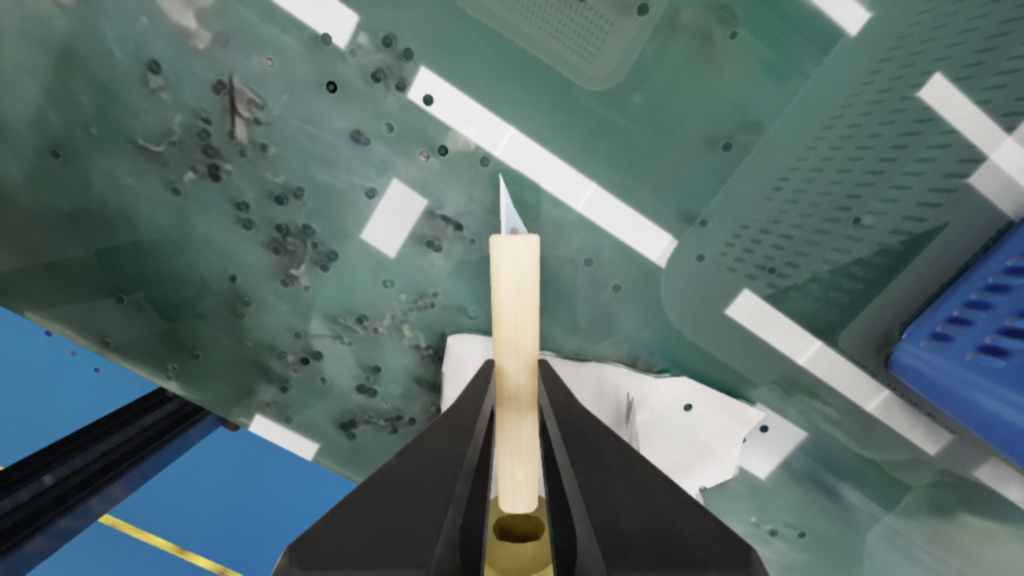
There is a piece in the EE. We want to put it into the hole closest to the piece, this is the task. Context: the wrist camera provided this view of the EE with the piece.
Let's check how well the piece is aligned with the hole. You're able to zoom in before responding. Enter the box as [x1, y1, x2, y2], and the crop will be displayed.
[350, 326, 600, 576]
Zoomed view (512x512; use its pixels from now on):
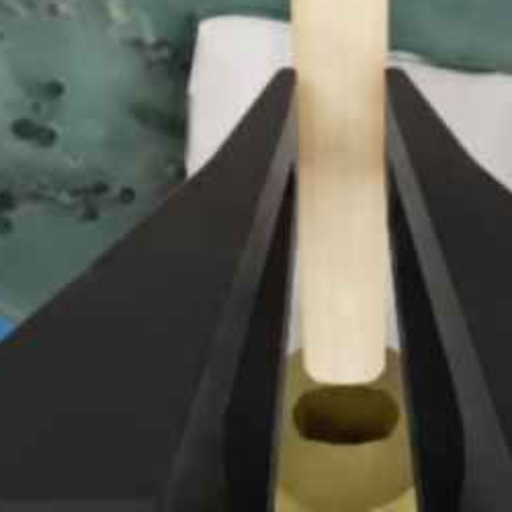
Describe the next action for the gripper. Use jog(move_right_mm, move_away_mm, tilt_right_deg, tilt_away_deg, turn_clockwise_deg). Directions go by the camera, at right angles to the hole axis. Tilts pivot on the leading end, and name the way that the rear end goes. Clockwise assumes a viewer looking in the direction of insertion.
jog(0.0, 1.5, 0, 0, 0)
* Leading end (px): (344, 371)
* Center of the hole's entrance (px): (345, 413)
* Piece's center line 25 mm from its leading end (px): (343, 258)
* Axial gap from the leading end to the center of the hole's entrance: 1.18 cm
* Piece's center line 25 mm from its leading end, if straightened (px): (342, 258)
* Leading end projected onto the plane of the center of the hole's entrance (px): (345, 421)
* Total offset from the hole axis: 0.15 cm
